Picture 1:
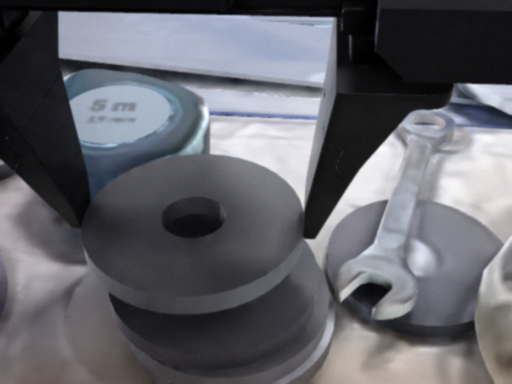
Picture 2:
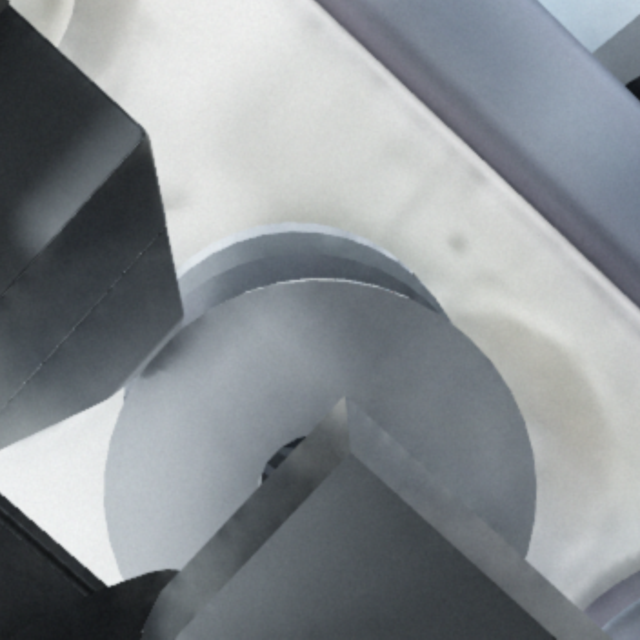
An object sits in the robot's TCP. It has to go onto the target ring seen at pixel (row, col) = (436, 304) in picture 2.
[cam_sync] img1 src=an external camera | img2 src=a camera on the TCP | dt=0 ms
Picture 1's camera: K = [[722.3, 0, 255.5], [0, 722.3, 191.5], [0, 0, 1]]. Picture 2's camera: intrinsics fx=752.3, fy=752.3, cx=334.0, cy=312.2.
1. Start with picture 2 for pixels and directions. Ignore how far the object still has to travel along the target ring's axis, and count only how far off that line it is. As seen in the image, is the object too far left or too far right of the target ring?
Too far right

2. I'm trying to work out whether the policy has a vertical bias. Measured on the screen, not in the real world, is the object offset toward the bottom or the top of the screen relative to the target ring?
Bottom

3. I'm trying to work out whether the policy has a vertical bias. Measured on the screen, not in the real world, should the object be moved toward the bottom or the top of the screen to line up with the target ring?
Top
